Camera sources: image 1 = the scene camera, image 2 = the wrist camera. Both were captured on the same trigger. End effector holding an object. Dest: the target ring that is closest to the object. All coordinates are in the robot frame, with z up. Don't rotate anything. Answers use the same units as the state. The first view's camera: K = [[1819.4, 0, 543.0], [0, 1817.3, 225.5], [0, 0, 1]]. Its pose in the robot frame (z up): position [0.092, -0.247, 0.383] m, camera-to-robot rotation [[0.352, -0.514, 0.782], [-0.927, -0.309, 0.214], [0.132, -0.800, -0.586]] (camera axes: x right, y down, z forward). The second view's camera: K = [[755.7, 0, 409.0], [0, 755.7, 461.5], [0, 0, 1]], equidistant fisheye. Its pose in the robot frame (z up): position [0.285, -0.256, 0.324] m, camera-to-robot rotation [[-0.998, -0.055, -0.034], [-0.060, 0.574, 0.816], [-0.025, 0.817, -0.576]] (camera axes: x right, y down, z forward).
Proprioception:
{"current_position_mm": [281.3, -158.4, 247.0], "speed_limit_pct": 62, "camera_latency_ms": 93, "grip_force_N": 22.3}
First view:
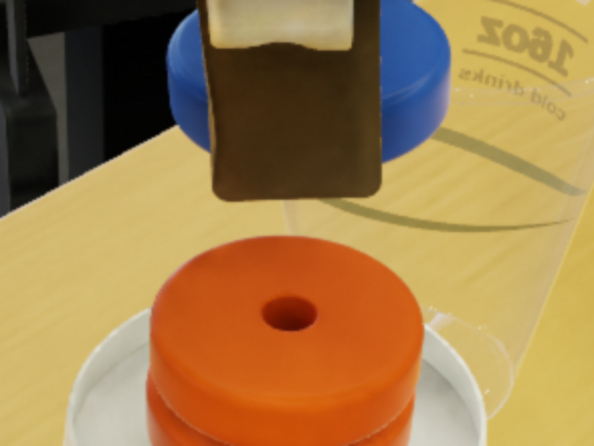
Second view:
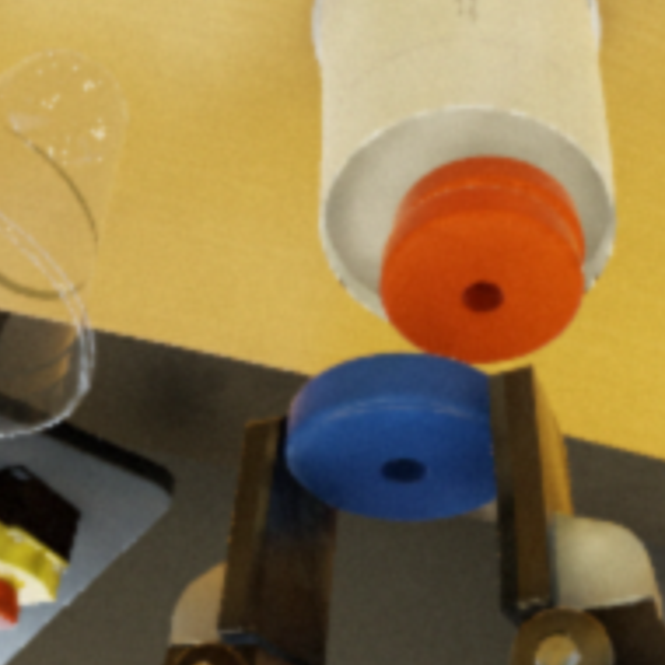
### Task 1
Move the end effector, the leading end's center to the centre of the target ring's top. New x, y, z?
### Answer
[268.3, -163.1, 221.9]
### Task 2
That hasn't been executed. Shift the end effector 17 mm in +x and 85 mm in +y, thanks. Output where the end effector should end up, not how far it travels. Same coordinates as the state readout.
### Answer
[298.3, -73.4, 247.0]
